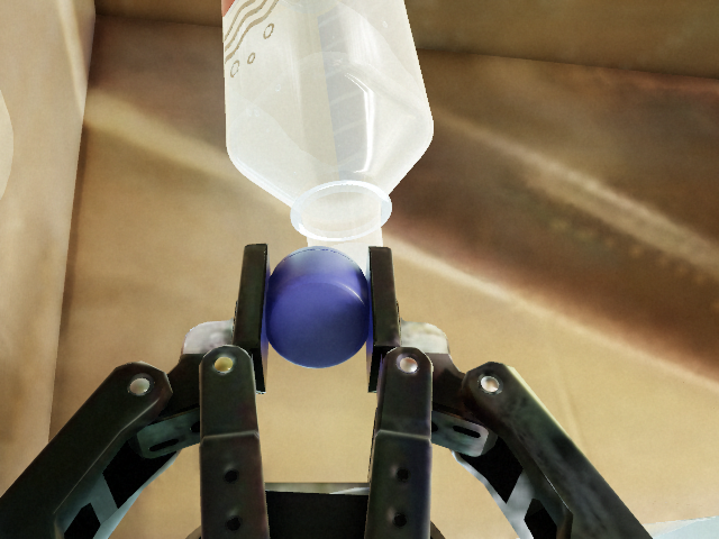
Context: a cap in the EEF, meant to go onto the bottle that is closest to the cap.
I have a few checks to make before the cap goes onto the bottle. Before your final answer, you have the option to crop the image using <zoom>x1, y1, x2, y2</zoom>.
<zoom>210, 210, 440, 440</zoom>
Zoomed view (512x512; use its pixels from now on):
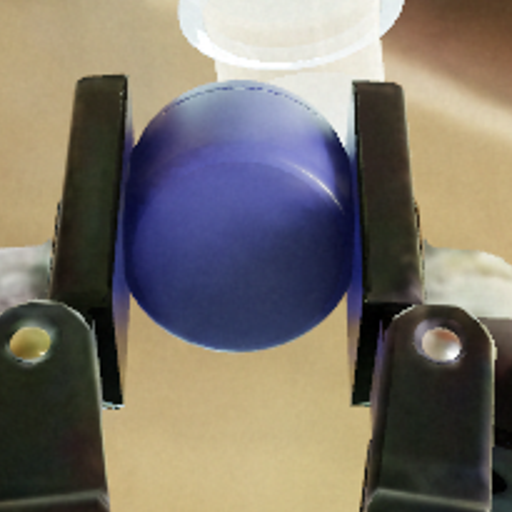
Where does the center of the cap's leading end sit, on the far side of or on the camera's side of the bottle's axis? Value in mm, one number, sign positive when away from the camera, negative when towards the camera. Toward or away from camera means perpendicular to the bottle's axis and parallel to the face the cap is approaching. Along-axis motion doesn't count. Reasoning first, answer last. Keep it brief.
Leading end at (239, 178), bottle at (306, 115)
Gap along the axis ≈ 11.2 mm
Pushed straight on, it lands at (232, 106)
Its miss has a component of 18.5 px towards the camera
Scale that way ≈ 3.6 px/mm
Offset = 18.5 / 3.6 = 5.1 mm
Answer: -5.1
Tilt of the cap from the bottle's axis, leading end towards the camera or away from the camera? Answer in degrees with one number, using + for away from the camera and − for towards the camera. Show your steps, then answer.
If it were straight, the cap would be seen about 63° from end-on
It's seen about 25° from end-on
Its back end leans 63 - 25 = 38° towards the camera, so its leading end points away from the camera
Answer: 38
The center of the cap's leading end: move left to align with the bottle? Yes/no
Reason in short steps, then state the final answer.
Leading end at (239, 178), bottle at (306, 115)
Gap along the axis ≈ 11.2 mm
Pushed straight on, it lands at (232, 106)
Its miss has a component of 72.9 px left
Scale that way ≈ 7.2 px/mm
Offset = 72.9 / 7.2 = 10.1 mm
Answer: No
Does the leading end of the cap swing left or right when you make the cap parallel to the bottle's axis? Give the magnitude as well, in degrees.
Left, 2 deg
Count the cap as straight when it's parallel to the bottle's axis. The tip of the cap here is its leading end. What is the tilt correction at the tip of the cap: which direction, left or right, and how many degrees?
Left, 2°
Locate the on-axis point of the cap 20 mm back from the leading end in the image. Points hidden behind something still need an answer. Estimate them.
(239, 249)
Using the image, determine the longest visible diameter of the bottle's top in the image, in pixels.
164 px
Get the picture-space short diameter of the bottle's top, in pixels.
81 px
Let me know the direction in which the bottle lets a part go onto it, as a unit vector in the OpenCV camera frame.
[-0.13, -0.87, 0.48]
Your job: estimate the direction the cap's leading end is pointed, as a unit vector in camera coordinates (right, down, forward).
[-0.06, -0.40, 0.92]
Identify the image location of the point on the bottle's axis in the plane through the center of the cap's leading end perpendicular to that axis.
(316, 186)
